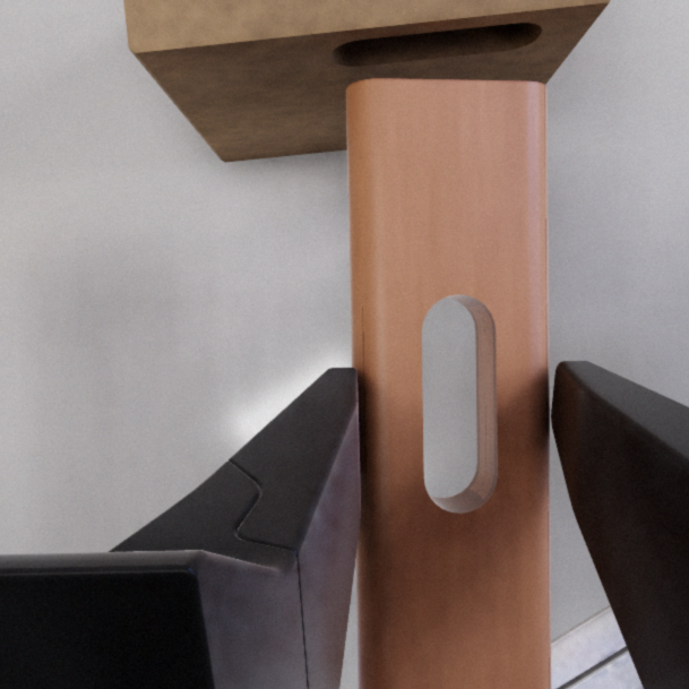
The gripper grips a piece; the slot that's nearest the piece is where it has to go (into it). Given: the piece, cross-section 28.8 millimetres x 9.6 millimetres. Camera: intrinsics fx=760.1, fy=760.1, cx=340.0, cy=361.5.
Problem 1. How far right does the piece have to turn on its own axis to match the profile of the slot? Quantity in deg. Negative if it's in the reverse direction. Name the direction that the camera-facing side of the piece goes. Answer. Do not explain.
-8
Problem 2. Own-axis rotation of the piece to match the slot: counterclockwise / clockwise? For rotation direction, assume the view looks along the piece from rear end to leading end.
Counterclockwise
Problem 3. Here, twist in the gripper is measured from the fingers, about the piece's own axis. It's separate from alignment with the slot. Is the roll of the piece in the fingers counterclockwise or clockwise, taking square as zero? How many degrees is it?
8° clockwise
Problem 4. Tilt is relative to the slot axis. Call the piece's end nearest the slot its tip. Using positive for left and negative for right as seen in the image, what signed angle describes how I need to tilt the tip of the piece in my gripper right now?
4°
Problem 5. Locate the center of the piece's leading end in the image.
(446, 90)
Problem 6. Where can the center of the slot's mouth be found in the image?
(435, 45)
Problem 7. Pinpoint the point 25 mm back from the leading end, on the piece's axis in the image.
(448, 266)
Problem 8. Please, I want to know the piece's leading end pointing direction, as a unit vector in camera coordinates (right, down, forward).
[-0.02, -1.00, -0.05]
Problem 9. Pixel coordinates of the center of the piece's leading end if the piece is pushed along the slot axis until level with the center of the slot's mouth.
(442, 44)
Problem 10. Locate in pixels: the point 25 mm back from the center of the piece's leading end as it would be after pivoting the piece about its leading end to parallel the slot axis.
(461, 265)
